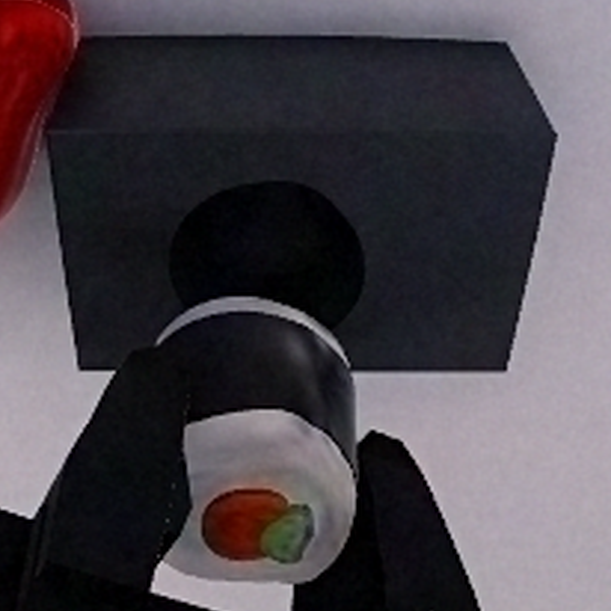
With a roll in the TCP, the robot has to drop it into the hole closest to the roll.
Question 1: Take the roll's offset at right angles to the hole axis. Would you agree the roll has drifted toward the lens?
No
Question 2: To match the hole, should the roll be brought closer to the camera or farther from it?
Closer
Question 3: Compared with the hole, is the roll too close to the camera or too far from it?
Too far
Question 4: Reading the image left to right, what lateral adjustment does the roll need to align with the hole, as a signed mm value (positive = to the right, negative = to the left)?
+3.6 mm
